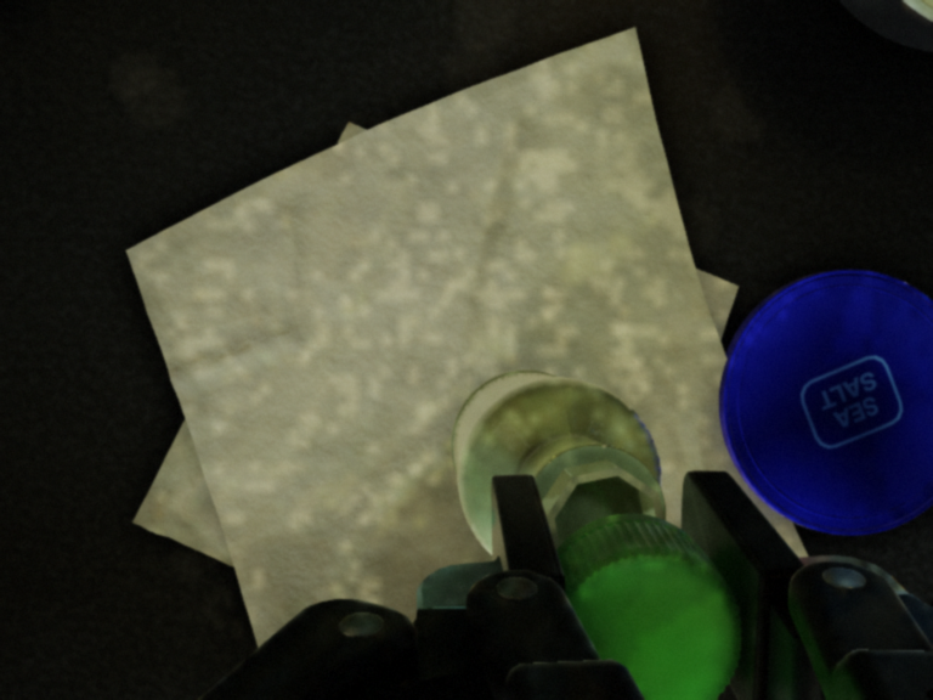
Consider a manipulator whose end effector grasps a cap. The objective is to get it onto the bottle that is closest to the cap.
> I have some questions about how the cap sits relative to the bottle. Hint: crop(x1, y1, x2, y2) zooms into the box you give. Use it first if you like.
crop(440, 380, 760, 700)
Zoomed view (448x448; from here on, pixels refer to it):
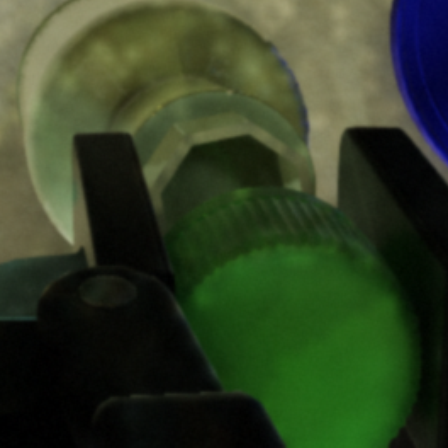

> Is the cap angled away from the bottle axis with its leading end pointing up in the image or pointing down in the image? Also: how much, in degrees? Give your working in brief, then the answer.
Leading end at (261, 305)
10 mm back along its center line: (280, 344)
If it were straight, that would be at (281, 329)
The difference has a component of 15.5 px down in the image
At about 10.18 px/mm, that's 15.5 / 10.18 = 1.5 mm
Its back end leans asin(1.5 / 10) = 9° that way, so its leading end points up in the image
=> 9° up

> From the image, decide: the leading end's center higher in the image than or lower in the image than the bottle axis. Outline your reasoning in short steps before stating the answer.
Leading end at (261, 305), bottle at (234, 209)
Gap along the axis ≈ 23.8 mm
Pushed straight on, it lands at (222, 259)
Its miss has a component of 50.2 px down in the image
Scale that way ≈ 8.27 px/mm
Offset = 50.2 / 8.27 = 6.1 mm
=> lower

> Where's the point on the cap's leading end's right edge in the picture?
(384, 304)

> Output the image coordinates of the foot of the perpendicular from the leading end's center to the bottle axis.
(274, 247)
